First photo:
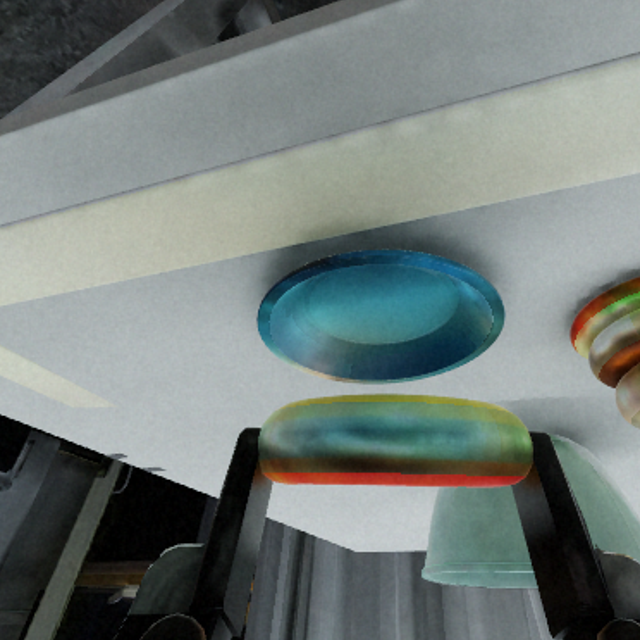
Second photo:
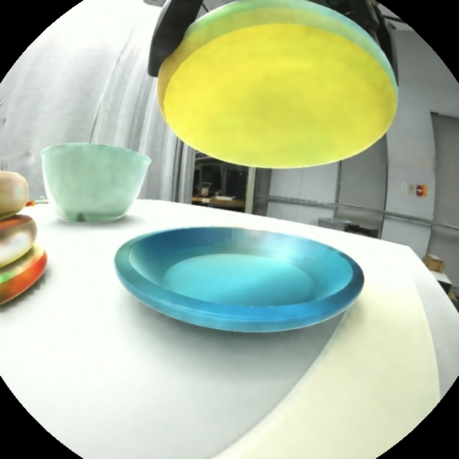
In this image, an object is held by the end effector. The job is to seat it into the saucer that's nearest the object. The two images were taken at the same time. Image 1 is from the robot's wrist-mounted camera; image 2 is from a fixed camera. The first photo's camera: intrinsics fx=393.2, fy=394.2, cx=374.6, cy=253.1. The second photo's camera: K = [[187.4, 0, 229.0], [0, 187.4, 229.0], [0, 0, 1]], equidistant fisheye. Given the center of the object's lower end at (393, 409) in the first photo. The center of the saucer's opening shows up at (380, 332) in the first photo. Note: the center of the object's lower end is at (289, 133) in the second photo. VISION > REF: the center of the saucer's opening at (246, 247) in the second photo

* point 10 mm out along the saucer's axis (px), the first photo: (380, 354)
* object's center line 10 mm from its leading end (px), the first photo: (393, 446)
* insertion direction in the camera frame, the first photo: [0.01, -0.73, 0.68]
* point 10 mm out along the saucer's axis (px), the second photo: (249, 223)
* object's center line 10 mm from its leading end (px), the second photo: (284, 108)
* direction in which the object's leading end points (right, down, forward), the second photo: [0.02, 1.00, -0.05]
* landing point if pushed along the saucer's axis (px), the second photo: (275, 268)
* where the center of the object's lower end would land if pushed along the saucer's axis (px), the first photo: (390, 299)
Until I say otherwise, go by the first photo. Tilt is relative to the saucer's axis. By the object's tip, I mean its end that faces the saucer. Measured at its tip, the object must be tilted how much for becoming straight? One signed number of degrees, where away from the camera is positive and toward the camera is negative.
+14°
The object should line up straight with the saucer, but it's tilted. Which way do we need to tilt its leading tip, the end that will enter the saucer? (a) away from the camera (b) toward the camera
a
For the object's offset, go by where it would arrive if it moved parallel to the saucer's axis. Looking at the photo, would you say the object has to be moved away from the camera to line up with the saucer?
Yes
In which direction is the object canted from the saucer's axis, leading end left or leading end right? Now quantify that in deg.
1° right
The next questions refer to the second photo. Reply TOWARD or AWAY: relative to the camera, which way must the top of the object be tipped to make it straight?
TOWARD
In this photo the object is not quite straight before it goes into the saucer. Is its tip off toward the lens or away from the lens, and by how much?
Toward the lens, 11°
